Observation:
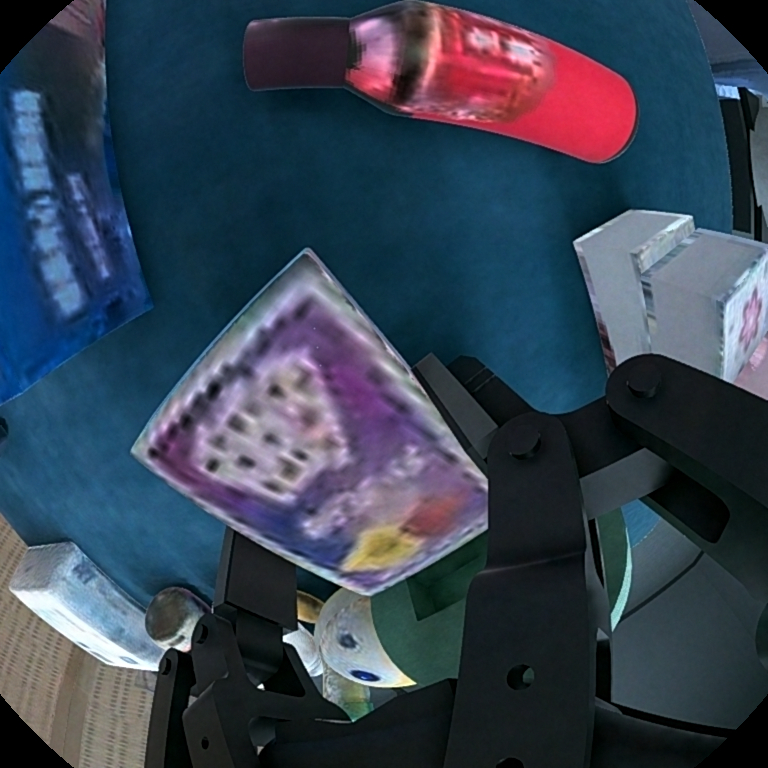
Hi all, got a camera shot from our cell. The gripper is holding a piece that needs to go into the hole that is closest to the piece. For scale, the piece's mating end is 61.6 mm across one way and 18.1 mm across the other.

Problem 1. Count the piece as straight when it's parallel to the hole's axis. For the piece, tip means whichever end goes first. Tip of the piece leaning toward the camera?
No
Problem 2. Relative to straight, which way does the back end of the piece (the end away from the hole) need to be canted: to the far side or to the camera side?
Far side
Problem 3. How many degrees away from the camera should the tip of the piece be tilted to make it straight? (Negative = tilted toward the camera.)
-1.6°
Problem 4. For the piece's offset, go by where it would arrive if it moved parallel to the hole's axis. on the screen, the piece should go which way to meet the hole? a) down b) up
b
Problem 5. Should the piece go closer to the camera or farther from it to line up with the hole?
Closer
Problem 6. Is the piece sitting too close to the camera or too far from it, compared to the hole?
Too far
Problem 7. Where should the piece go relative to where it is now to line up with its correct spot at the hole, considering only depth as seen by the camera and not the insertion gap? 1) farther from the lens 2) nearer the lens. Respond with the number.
2
